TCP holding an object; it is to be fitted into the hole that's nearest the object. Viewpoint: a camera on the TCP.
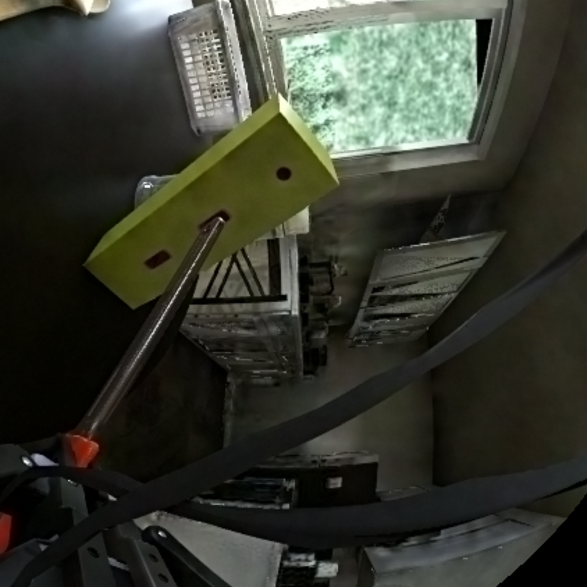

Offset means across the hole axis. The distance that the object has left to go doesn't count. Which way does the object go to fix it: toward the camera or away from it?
Away from the camera, 7.1 mm.

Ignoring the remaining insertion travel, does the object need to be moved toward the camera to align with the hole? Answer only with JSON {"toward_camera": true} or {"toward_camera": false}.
{"toward_camera": false}

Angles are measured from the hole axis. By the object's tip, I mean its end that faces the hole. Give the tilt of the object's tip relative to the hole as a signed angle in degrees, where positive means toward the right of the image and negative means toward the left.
+9°

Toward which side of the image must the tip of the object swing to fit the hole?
Left

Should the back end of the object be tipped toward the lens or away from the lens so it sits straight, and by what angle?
Toward the lens, 6°

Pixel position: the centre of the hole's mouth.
(214, 222)

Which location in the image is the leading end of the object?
(215, 222)

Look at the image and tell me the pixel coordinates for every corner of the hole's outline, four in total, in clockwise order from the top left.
(197, 226), (222, 209), (231, 218), (206, 234)

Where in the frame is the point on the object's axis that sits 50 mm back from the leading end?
(188, 268)

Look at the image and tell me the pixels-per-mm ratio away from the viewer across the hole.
1.1

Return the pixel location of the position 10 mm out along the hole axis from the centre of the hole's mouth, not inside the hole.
(212, 229)

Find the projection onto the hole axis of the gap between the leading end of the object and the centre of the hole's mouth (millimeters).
9.3 mm

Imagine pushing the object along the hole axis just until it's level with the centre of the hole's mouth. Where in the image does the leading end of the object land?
(217, 215)
